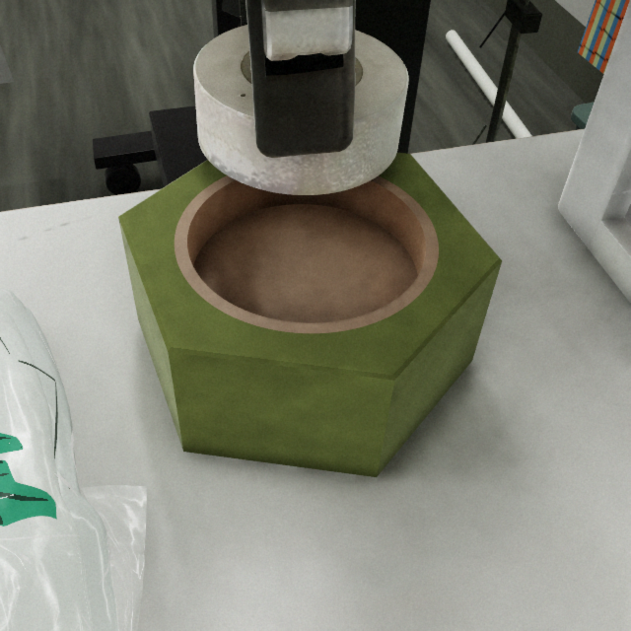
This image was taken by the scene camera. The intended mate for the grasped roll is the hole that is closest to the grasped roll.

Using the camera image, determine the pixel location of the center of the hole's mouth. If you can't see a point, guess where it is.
[307, 236]
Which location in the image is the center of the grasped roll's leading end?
[298, 135]
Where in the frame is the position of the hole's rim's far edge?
[309, 166]
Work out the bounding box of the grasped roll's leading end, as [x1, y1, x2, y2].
[198, 84, 398, 196]
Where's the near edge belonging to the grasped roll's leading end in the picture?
[296, 196]
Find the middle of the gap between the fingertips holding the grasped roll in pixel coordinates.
[290, 102]
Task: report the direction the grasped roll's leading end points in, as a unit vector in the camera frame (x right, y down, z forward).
[-0.06, 0.69, 0.72]
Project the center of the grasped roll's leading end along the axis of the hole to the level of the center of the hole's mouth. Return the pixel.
[298, 146]
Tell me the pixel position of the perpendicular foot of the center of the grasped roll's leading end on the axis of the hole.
[307, 225]
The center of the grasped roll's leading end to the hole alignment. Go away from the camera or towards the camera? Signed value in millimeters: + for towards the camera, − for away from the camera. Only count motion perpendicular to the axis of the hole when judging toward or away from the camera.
38
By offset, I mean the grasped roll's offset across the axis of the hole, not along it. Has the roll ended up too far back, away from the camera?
Yes
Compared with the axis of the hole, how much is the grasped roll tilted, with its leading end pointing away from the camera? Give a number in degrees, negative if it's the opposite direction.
0
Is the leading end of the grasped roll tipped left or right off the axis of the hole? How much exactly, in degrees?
1° left
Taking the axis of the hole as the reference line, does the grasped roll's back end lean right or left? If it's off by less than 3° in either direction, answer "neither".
neither
